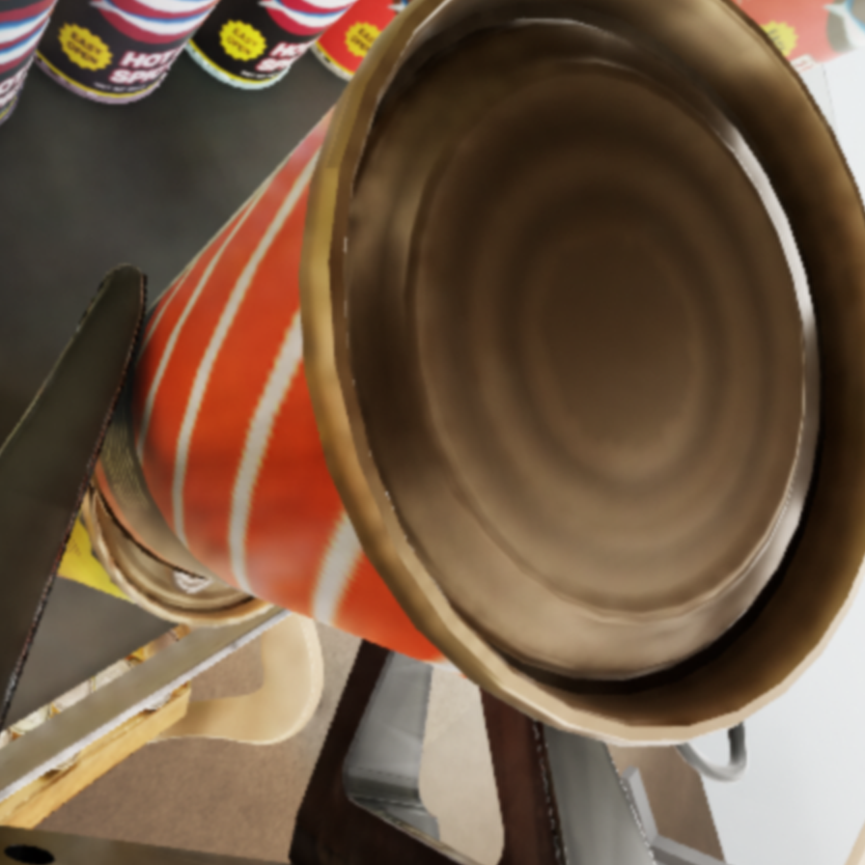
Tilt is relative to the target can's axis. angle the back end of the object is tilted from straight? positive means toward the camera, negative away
+9°
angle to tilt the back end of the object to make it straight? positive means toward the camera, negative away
-9°
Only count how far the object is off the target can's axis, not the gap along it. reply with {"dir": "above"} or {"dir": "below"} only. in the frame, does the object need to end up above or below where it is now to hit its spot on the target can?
{"dir": "below"}
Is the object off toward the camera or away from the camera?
toward the camera
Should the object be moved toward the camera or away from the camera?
away from the camera
